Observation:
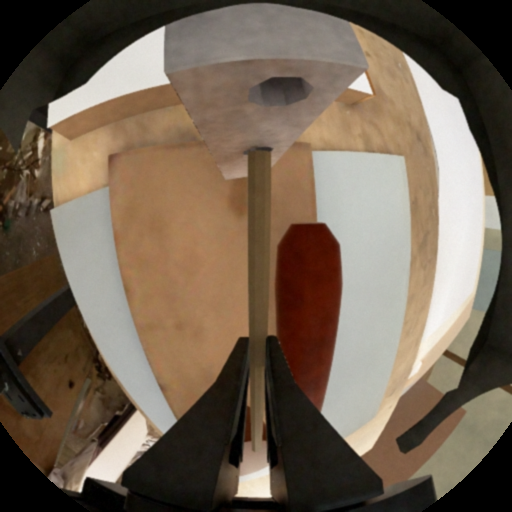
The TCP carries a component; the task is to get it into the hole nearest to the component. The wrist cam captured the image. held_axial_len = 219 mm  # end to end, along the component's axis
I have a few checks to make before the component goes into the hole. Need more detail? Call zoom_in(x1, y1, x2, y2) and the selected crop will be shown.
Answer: zoom_in(220, 110, 340, 230)
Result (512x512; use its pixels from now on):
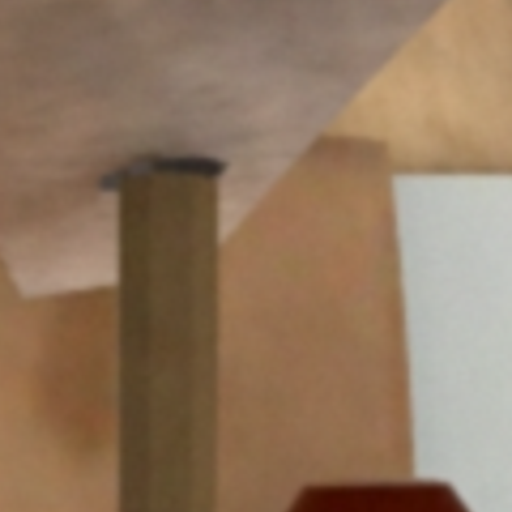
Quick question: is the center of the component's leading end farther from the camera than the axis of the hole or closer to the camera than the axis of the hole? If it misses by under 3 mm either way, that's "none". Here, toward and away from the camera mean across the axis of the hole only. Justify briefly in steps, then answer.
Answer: Leading end at (167, 182), hole at (162, 175)
Gap along the axis ≈ 2.5 mm
Pushed straight in, it lands at (163, 156)
Its miss has a component of 18.7 px closer to the camera
Scale that way ≈ 2.61 px/mm
Offset = 18.7 / 2.61 = 7.2 mm
Answer: Closer
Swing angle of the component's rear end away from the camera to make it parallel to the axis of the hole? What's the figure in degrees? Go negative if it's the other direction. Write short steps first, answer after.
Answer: If it were straight, the component would be seen about 77° from end-on
It's seen about 78° from end-on
Its rear end leans 78 - 77 = 1° farther from the camera, so its leading end points closer to the camera
Answer: -1
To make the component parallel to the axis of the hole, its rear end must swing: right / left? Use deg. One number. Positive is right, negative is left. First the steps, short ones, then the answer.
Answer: Leading end at (167, 182)
20 mm back along its center line: (166, 405)
If it were straight, that would be at (200, 403)
The difference has a component of 34.2 px left
At about 11.41 px/mm, that's 34.2 / 11.41 = 3.0 mm
Its rear end leans asin(3.0 / 20) = 9° that way, so its leading end points right
Answer: 9
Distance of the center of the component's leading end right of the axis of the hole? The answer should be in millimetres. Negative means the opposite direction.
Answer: 0.3
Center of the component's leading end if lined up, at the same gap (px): (166, 200)
